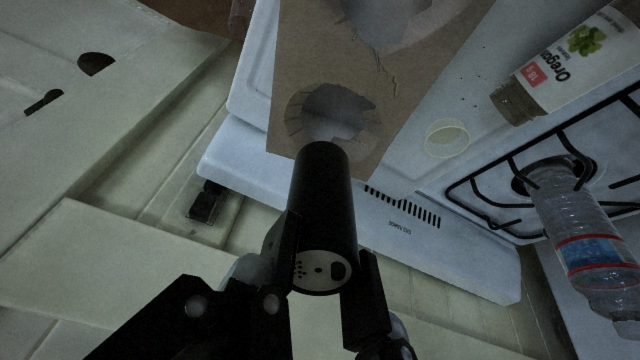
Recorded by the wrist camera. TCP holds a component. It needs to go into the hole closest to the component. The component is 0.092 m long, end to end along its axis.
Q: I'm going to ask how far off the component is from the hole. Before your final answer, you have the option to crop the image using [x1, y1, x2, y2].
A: [140, 0, 490, 350]
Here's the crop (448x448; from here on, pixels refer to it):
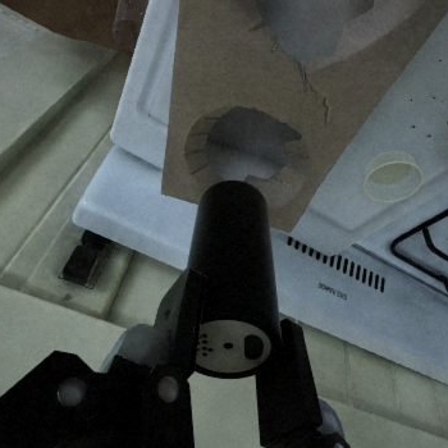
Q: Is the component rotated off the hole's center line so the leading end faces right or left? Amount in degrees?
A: 6° left
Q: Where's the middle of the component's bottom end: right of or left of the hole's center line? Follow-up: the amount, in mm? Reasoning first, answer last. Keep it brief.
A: Leading end at [232, 211], hole at [246, 164]
Gap along the axis ≈ 39.8 mm
Pushed straight in, it lands at [243, 167]
Its miss has a component of 2.5 px left
Scale that way ≈ 1.52 px/mm
Offset = 2.5 / 1.52 = 1.6 mm
Final answer: 1.6 mm left
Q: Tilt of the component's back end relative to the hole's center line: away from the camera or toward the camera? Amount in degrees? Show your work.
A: If it were straight, the component would be seen about 48° from end-on
It's seen about 31° from end-on
Its back end leans 48 - 31 = 17° toward the camera, so its leading end points away from the camera
Final answer: 17° toward
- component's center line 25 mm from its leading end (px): [231, 236]
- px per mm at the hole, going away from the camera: 1.2
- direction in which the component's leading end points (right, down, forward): [0.03, -0.56, 0.83]
